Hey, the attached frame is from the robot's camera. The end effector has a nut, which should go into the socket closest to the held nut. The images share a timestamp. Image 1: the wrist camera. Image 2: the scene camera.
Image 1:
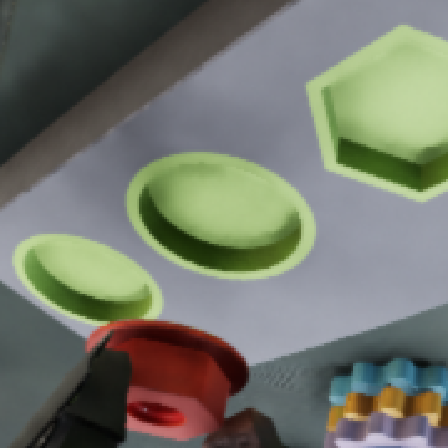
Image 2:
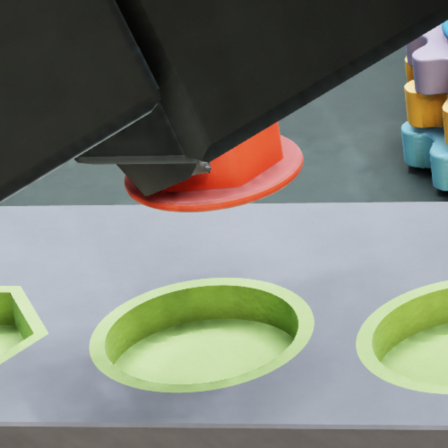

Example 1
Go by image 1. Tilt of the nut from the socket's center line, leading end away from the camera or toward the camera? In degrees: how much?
Toward, 1°
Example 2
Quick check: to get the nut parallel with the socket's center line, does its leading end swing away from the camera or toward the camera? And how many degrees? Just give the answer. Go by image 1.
Away, 1°
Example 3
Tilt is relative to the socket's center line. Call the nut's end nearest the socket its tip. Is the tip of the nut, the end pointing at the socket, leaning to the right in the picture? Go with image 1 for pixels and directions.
No
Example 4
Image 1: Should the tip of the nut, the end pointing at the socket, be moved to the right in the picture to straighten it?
Yes
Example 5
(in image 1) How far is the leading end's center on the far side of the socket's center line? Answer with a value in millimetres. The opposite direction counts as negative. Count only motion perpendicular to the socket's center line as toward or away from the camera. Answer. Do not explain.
+6
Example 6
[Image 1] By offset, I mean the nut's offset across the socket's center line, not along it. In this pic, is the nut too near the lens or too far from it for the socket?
Too far
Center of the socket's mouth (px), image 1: (219, 222)
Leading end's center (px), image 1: (167, 359)
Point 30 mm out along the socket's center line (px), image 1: (188, 332)
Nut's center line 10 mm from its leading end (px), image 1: (158, 401)
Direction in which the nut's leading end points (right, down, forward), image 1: [0.20, -0.68, 0.70]
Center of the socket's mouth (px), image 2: (201, 333)
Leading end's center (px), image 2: (214, 176)
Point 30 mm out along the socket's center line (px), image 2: (181, 199)
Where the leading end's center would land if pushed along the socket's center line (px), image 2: (236, 329)
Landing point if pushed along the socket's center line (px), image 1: (204, 235)
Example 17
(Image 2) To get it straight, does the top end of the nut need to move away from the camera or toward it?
Toward
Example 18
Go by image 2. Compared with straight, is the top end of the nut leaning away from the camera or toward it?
Away
